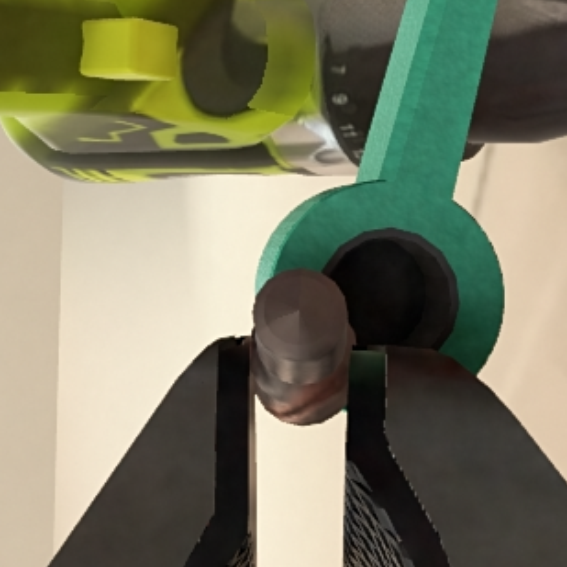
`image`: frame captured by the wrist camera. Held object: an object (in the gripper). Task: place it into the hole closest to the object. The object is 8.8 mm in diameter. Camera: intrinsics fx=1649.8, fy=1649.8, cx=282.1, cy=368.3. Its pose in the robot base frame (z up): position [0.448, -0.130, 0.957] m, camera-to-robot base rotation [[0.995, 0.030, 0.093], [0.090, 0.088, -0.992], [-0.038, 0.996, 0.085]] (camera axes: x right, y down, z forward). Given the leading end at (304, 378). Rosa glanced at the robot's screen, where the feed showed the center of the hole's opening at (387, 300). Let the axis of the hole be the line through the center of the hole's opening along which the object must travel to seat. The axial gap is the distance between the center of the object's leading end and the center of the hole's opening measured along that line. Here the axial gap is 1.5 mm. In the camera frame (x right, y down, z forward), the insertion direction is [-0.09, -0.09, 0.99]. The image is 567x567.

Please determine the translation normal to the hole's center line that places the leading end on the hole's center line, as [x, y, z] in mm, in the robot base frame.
[7.2, 0.0, -6.9]
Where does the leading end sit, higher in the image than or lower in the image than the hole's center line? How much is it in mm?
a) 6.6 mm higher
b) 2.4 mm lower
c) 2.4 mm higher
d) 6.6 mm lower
d
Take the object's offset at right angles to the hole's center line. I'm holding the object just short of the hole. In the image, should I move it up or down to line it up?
up
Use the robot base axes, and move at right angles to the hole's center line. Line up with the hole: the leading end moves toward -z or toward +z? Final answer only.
-z
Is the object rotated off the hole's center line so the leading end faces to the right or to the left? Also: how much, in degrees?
6.6 degrees right
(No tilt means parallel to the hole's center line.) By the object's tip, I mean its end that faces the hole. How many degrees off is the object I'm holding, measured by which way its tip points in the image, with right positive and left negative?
6.6°
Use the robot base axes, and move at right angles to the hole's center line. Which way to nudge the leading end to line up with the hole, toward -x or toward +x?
+x
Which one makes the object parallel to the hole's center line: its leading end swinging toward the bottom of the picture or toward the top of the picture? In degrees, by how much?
19.8 degrees up
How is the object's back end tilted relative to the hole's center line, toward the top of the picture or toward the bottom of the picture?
up
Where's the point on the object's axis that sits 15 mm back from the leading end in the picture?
(300, 330)
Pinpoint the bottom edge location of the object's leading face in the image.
(303, 429)
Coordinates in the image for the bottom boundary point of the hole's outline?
(387, 364)
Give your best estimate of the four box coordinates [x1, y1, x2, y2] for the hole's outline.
[323, 235, 451, 364]
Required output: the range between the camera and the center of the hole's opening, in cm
14.4 cm
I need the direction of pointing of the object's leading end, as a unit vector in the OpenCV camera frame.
[0.03, 0.25, 0.97]
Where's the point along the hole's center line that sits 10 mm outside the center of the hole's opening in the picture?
(406, 306)
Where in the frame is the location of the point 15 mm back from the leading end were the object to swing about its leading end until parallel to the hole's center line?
(324, 396)
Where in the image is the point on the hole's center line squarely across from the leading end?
(390, 301)
